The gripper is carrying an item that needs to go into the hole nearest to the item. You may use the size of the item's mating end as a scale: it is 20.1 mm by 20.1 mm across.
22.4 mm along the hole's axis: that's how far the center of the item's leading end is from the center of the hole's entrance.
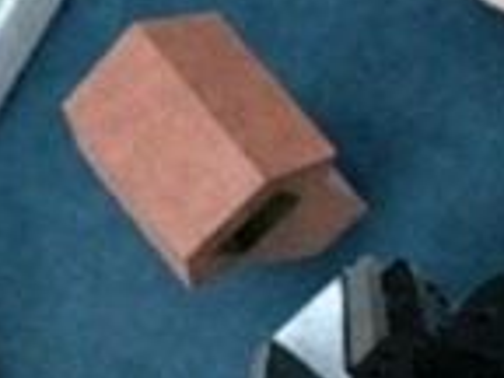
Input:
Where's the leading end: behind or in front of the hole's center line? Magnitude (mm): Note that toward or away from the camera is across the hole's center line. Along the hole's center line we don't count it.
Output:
Unclear from this view: probably between 20.0 mm in front and 6.0 mm in front. A closer look or another angle would help.

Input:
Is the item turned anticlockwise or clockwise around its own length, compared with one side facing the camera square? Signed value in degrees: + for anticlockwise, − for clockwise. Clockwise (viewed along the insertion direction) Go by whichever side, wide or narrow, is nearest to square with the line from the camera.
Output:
20.5

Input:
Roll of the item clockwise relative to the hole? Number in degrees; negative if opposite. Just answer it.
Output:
-5.8

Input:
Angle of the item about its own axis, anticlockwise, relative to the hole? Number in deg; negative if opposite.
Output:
5.8
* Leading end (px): [317, 294]
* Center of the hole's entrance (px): [260, 224]
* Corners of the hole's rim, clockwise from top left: [211, 254], [277, 191], [305, 197], [245, 253]
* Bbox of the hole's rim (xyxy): [211, 191, 305, 254]
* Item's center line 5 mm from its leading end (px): [332, 312]
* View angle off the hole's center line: 75.0°
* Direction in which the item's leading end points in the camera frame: [-0.63, -0.77, 0.13]
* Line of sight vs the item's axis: 82.8°
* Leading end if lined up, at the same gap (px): [320, 298]
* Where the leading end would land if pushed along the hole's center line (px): [254, 216]
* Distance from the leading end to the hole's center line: 8.8 mm
